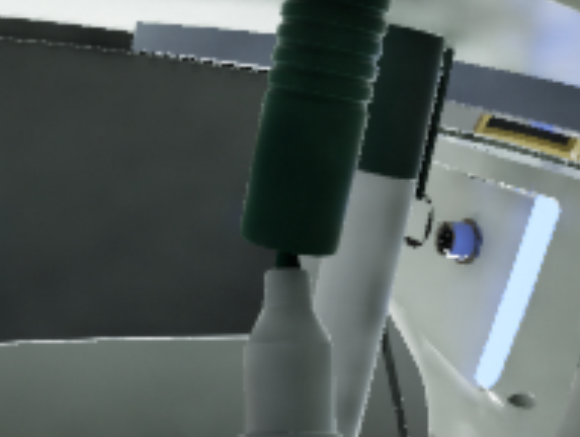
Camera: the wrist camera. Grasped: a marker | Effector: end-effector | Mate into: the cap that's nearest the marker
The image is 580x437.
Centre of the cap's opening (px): (288, 243)
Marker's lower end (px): (287, 246)
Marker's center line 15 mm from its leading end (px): (289, 339)
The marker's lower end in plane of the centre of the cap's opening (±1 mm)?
Yes
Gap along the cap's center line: 0.6 mm
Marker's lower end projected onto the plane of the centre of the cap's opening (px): (287, 243)
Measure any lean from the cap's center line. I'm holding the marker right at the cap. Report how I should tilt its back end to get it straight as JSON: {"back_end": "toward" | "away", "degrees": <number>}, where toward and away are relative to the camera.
{"back_end": "away", "degrees": 22}
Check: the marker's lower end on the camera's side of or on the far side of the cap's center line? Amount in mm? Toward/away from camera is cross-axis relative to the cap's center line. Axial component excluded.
Can't tell exactly from this view: probably between 6.0 mm to the camera's side and 6.0 mm to the far side. I'd look again from closer, or from another side.
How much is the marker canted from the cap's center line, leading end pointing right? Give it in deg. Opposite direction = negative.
-12
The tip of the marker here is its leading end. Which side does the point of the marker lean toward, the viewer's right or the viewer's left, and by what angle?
The viewer's left, 12°
